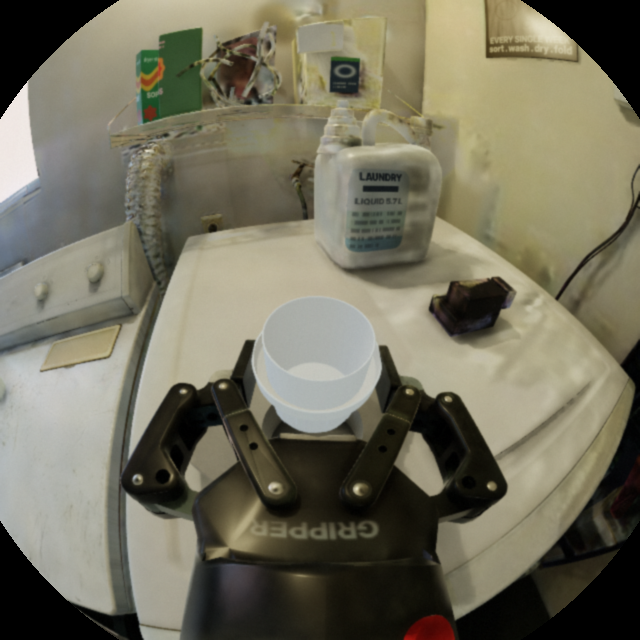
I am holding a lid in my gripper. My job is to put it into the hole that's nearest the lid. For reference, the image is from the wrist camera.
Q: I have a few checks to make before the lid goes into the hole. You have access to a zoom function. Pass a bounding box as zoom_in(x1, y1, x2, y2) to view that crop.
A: zoom_in(190, 290, 440, 540)
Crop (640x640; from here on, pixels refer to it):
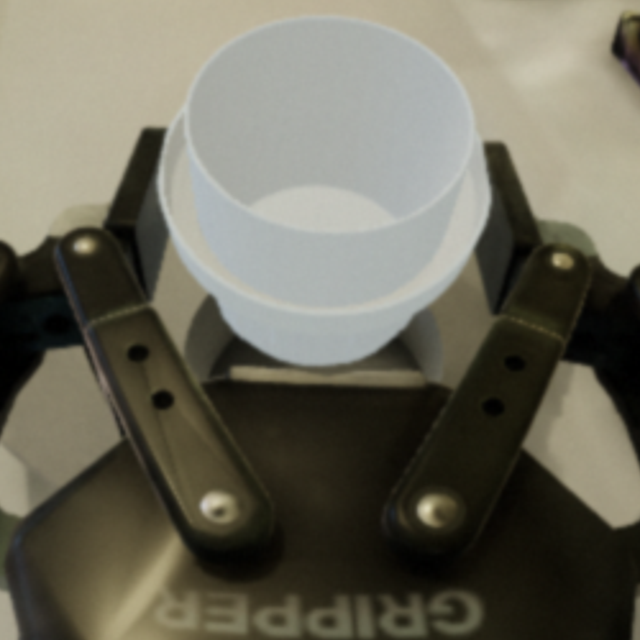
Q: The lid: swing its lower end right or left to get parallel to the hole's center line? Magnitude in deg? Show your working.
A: Lower end at [316, 269]
50 mm back along its center line: [326, 155]
If it were straight, that would be at [312, 140]
The difference has a component of 13.7 px right
At about 4.65 px/mm, that's 13.7 / 4.65 = 2.9 mm
Its tail end leans asin(2.9 / 50) = 3° that way, so its lower end points left
Final answer: 3° right
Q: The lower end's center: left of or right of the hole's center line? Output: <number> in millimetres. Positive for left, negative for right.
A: -2.0
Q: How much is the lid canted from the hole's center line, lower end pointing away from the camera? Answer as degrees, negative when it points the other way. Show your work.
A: If it were straight, the lid would be seen about 34° from end-on
It's seen about 29° from end-on
Its tail end leans 34 - 29 = 5° closer to the camera, so its lower end points farther from the camera
Final answer: 5
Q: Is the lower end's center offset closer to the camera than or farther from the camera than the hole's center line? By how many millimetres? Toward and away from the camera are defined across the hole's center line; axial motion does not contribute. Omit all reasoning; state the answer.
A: 22.9 mm farther
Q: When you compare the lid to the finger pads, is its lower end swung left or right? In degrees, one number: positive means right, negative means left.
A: 0
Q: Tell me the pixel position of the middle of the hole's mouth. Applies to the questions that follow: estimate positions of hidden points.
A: [312, 351]
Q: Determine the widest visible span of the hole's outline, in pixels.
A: 259
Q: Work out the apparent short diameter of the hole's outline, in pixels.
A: 226
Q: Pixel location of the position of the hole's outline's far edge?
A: [308, 247]
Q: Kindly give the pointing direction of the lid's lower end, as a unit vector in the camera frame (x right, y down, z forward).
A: [-0.06, 0.71, 0.70]
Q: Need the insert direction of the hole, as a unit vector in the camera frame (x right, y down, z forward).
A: [0.00, 0.77, 0.64]
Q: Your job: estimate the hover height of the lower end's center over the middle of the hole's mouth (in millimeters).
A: 4.8
